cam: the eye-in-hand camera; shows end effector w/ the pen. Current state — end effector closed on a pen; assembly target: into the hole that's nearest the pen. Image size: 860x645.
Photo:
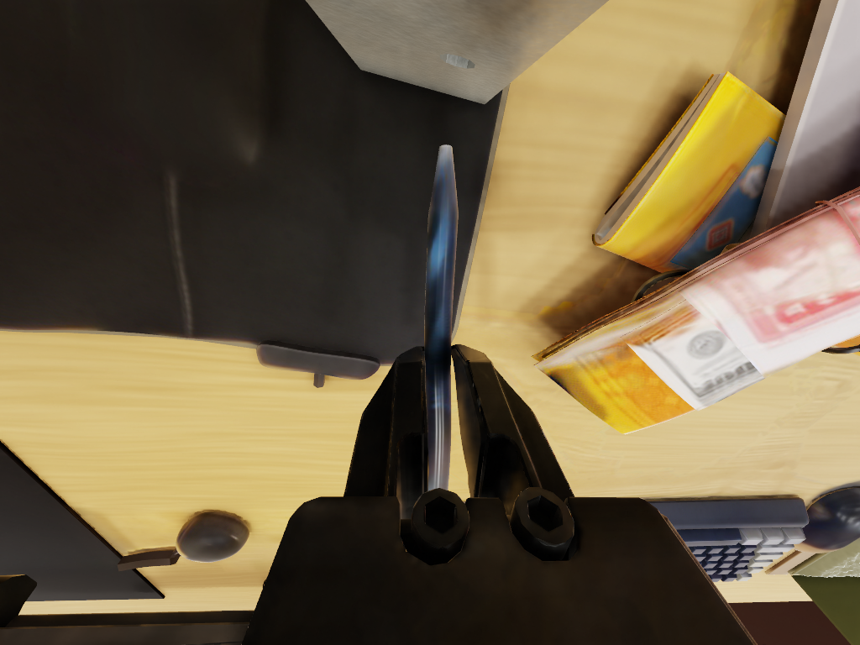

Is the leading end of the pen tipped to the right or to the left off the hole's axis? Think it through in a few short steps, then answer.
Leading end at (445, 147)
50 mm back along its center line: (442, 306)
If it were straight, that would be at (414, 292)
The difference has a component of 27.4 px to the right
At about 2.69 px/mm, that's 27.4 / 2.69 = 10.2 mm
Its rear end leans asin(10.2 / 50) = 12° that way, so its leading end points to the left
Answer: Left
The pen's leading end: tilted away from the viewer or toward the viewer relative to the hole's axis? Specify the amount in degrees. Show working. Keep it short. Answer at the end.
If it were straight, the pen would be seen about 89° from end-on
It's seen about 72° from end-on
Its rear end leans 89 - 72 = 17° toward the viewer, so its leading end points away from the viewer
Answer: Away, 17°
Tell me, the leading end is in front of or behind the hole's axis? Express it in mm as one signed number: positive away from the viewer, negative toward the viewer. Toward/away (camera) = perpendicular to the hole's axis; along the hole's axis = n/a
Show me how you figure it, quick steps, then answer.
Leading end at (445, 147), hole at (457, 61)
Gap along the axis ≈ 21.5 mm
Pushed straight in, it lands at (464, 57)
Its miss has a component of 6.1 px toward the viewer
Scale that way ≈ 1.05 px/mm
Offset = 6.1 / 1.05 = 5.8 mm
Answer: -5.8
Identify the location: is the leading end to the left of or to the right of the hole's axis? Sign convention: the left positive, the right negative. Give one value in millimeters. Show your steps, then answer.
Leading end at (445, 147), hole at (457, 61)
Gap along the axis ≈ 21.5 mm
Pushed straight in, it lands at (464, 57)
Its miss has a component of 6.0 px to the right
Scale that way ≈ 3.58 px/mm
Offset = 6.0 / 3.58 = 1.7 mm
Answer: -1.7
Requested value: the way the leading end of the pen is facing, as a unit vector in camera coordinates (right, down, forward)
[0.01, -0.97, -0.23]
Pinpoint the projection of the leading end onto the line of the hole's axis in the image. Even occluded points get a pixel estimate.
(440, 146)
